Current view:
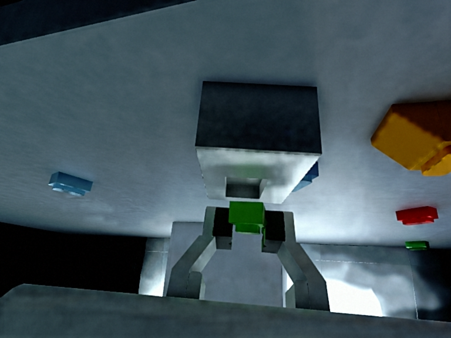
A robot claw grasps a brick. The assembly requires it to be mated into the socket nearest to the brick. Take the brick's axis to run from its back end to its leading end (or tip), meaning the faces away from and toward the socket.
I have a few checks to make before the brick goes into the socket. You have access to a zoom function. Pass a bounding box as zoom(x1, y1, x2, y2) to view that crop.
zoom(210, 170, 310, 270)
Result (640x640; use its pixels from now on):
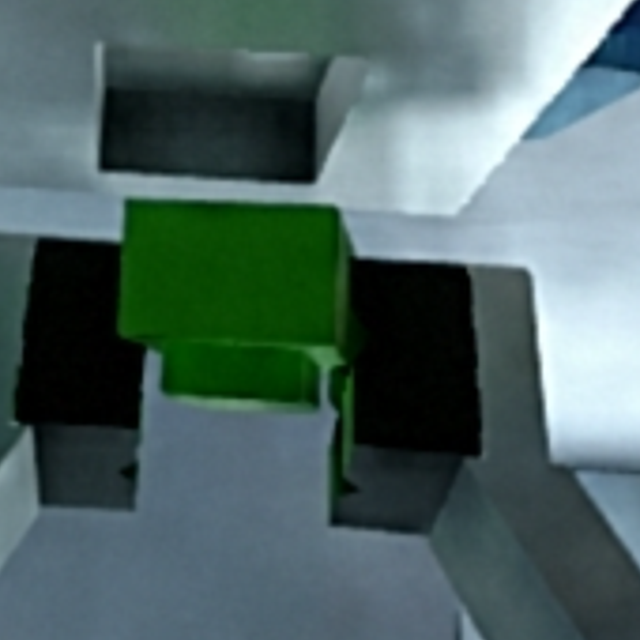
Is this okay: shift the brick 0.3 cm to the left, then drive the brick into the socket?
No. Tilt the brick's back end 6° nearer to the camera, pivoting on its leading end. Turn it 11° clockwise, as seen from its back end. Then make that move, and slide it straight in.
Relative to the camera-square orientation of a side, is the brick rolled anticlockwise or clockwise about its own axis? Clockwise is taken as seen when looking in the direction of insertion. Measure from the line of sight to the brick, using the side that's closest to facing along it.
Anticlockwise
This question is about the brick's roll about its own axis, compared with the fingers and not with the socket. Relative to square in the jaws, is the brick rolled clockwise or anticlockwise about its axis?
Anticlockwise
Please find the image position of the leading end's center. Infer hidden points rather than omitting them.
(251, 230)
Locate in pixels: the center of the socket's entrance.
(218, 122)
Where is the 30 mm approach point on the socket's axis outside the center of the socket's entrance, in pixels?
(202, 493)
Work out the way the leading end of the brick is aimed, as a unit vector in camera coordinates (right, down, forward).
[0.06, -0.96, 0.27]
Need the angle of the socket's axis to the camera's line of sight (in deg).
73
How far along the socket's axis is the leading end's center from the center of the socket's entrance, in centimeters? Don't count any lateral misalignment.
0.9 cm
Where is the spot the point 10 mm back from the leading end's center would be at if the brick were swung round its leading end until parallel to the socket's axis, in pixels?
(247, 352)
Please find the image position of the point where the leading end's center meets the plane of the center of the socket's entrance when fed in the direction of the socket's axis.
(255, 129)
